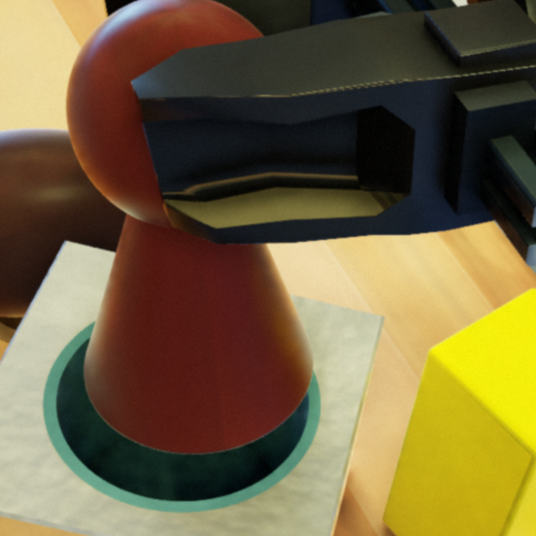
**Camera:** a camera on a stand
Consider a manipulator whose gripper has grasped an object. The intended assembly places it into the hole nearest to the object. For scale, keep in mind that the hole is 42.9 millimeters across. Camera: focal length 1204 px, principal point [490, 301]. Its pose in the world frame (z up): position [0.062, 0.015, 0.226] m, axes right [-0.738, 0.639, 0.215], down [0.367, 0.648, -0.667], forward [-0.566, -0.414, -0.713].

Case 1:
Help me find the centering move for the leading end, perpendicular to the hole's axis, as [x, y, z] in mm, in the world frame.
[3.5, 1.2, 0.0]
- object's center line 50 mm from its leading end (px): [184, 144]
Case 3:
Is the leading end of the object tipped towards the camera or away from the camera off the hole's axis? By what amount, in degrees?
towards, 1°
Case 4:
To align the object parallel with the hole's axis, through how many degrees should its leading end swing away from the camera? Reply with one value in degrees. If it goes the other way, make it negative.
+1
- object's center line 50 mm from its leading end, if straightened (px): [216, 148]
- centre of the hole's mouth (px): [186, 397]
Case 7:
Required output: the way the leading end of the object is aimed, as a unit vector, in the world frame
[-0.07, 0.06, -1.00]
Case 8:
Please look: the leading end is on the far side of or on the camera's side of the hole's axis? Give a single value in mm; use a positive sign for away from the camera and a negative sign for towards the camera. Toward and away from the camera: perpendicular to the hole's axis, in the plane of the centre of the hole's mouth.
+3
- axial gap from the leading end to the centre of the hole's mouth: 5 mm
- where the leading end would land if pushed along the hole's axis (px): [199, 384]
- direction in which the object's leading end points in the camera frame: [-0.13, 0.68, 0.72]
